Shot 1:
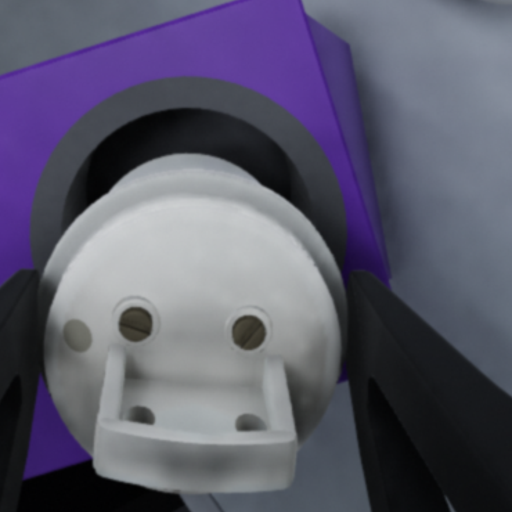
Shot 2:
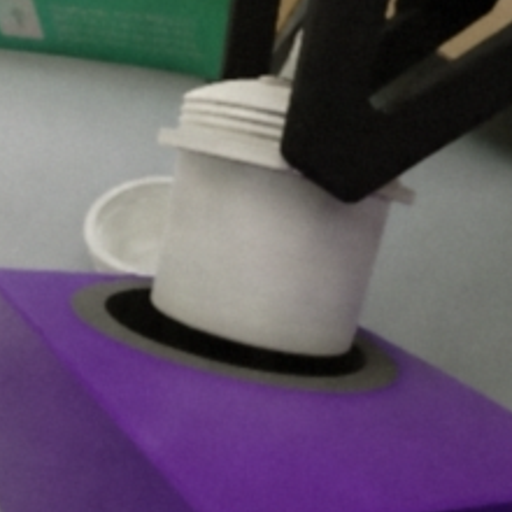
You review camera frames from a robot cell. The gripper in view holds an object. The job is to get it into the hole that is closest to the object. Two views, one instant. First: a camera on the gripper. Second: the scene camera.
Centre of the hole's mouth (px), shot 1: (188, 234)
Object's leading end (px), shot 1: (187, 249)
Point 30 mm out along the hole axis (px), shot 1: (187, 296)
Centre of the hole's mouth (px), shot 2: (237, 325)
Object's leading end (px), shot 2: (251, 321)
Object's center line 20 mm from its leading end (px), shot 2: (274, 222)
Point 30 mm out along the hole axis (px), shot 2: (268, 174)
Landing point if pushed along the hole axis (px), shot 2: (249, 327)
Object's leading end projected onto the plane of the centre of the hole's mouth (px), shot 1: (187, 246)
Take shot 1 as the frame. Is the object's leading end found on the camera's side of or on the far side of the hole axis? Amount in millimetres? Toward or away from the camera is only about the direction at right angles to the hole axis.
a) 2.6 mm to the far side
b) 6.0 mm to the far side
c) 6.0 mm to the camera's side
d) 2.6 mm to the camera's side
a
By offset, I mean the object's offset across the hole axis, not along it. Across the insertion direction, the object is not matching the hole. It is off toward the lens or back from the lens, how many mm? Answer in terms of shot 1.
Back from the lens, 2.6 mm.
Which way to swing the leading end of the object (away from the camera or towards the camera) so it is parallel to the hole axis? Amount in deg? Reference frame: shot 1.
1° away
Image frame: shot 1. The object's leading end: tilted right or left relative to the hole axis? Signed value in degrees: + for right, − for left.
-1
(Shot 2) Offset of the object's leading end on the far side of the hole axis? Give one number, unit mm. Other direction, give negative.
0.8
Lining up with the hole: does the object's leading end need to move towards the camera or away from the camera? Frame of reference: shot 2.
Towards
